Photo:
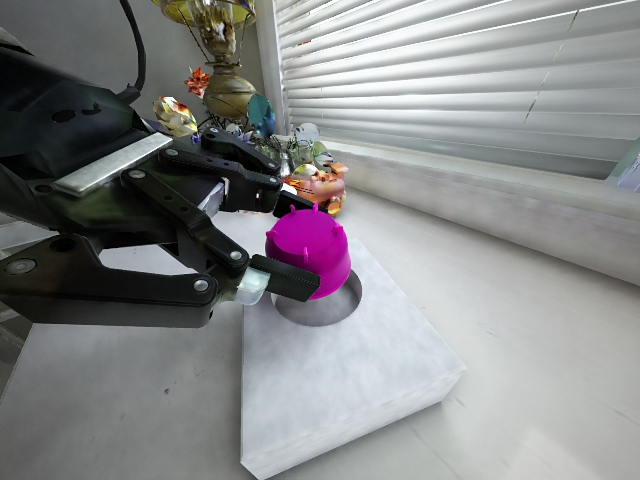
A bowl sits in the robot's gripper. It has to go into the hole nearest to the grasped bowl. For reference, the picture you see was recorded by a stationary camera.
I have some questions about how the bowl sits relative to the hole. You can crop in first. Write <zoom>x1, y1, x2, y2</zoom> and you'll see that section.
<zoom>200, 160, 410, 370</zoom>
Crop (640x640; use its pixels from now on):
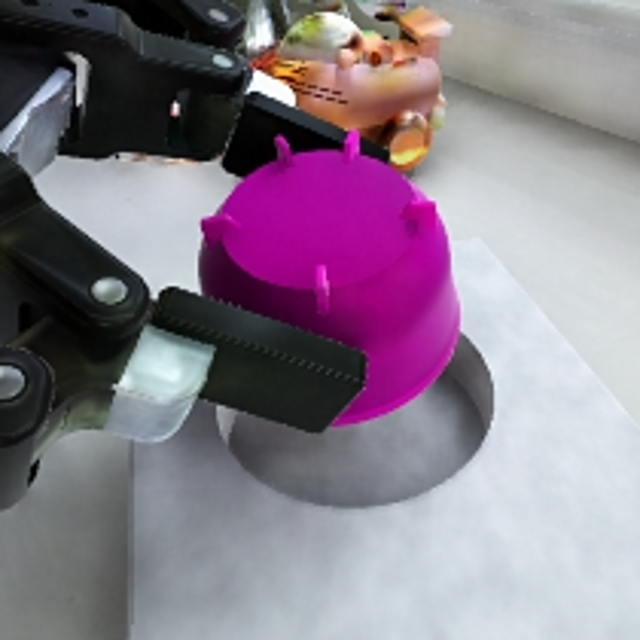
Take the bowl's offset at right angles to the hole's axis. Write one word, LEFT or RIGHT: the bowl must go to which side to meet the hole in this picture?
RIGHT
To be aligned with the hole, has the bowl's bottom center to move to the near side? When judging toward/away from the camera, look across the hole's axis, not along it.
Yes
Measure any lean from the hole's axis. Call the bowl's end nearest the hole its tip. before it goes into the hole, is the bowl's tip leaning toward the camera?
no
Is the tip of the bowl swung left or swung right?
It's swung right.
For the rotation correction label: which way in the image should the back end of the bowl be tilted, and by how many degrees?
Right, 1.8°
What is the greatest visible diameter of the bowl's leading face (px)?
258 px
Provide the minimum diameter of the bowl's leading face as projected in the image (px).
205 px
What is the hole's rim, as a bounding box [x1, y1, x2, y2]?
[216, 297, 494, 508]
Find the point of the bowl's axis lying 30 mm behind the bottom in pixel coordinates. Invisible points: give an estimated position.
x=320, y=217
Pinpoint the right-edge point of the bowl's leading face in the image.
x=458, y=301
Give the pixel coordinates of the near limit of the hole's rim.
x=364, y=507
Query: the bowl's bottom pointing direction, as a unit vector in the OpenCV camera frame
[0.03, 0.69, 0.72]
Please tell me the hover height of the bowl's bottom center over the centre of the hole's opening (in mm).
14 mm
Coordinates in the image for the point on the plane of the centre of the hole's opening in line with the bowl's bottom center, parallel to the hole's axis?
x=334, y=353
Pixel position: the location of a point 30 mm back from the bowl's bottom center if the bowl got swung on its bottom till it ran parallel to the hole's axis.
x=324, y=198
